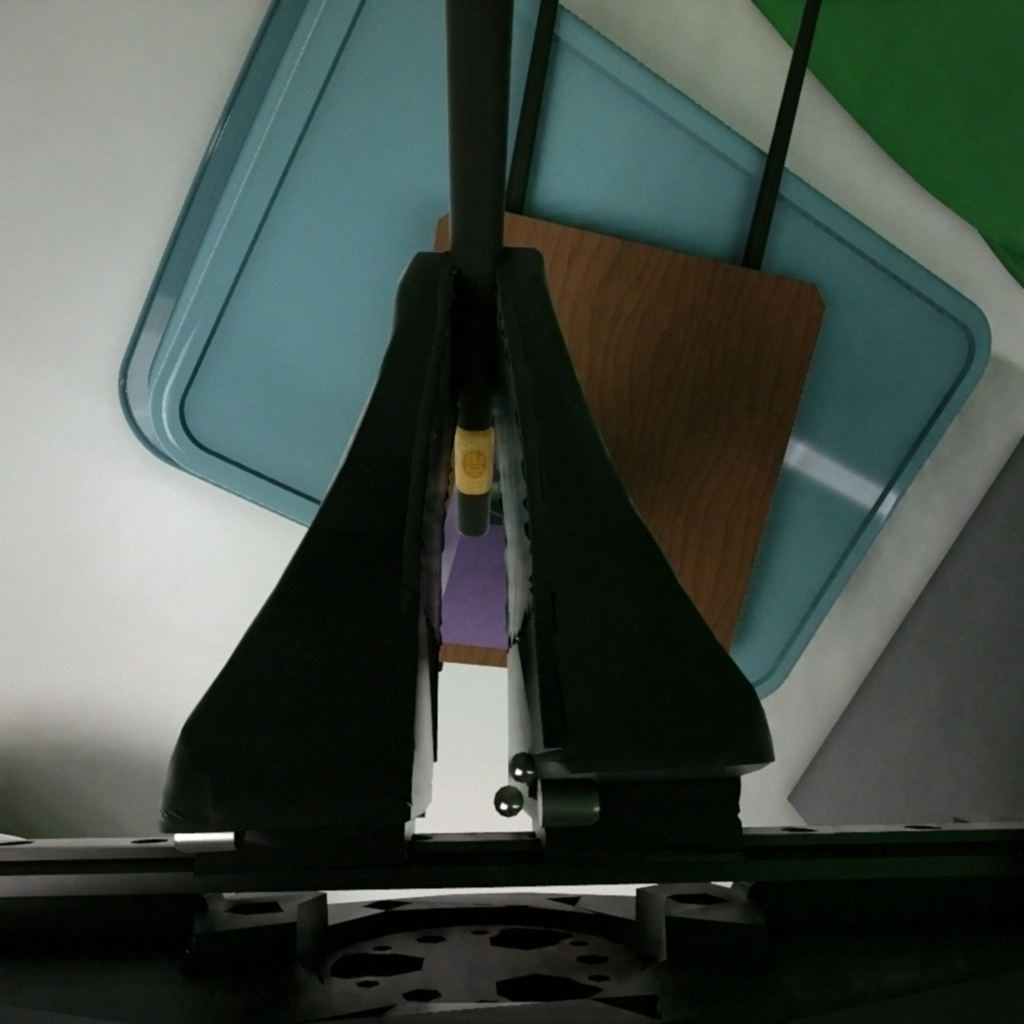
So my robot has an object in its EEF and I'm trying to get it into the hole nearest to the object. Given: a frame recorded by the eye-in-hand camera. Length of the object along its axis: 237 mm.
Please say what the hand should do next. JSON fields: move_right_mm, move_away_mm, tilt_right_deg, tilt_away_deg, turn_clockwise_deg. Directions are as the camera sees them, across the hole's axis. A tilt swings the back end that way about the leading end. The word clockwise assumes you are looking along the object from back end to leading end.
{"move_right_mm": 5.6, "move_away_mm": 15.1, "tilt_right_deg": 7, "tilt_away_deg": 20, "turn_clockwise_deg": 0}
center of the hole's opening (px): (507, 500)
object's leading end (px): (473, 525)
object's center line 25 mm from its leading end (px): (474, 456)
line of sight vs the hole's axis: 52°
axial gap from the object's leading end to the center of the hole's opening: 2.7 mm
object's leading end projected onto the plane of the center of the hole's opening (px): (470, 534)
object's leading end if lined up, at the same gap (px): (510, 491)
